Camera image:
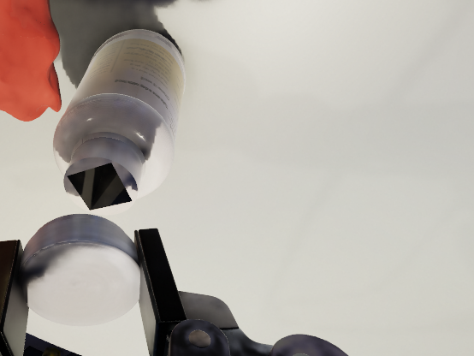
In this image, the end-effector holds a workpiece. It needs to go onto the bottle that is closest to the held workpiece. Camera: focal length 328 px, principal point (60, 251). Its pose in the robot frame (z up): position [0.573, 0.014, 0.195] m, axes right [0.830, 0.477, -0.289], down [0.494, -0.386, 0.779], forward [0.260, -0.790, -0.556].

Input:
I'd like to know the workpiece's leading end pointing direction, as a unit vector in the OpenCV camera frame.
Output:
[0.04, -0.66, 0.75]
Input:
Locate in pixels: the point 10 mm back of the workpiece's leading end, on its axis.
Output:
(80, 276)
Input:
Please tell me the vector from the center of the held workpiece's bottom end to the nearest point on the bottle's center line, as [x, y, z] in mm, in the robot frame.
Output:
[0.1, -2.8, 0.0]
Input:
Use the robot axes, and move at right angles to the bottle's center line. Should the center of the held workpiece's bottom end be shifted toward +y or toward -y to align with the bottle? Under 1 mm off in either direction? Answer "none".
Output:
-y
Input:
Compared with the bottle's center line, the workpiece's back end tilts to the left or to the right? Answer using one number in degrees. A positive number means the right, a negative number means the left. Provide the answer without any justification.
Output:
12
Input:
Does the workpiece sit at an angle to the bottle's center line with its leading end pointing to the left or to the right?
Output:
Left
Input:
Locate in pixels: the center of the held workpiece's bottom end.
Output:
(79, 256)
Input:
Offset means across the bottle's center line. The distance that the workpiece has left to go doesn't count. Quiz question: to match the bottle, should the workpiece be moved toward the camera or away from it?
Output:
Away from it
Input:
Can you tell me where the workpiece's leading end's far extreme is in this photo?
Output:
(71, 290)
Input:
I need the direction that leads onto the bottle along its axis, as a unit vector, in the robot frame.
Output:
[0.00, 0.00, -1.00]
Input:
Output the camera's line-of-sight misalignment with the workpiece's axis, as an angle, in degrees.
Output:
42°
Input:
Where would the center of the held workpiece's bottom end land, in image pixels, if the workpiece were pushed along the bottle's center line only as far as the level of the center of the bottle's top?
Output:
(103, 184)
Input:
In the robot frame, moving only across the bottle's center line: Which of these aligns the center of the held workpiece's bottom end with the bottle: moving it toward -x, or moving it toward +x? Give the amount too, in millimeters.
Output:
+x, 0.1 mm
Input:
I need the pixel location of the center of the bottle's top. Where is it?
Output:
(99, 188)
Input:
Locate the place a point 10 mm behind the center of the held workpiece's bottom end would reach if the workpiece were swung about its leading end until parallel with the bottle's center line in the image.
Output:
(72, 279)
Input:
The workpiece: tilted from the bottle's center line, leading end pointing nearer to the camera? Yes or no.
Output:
No
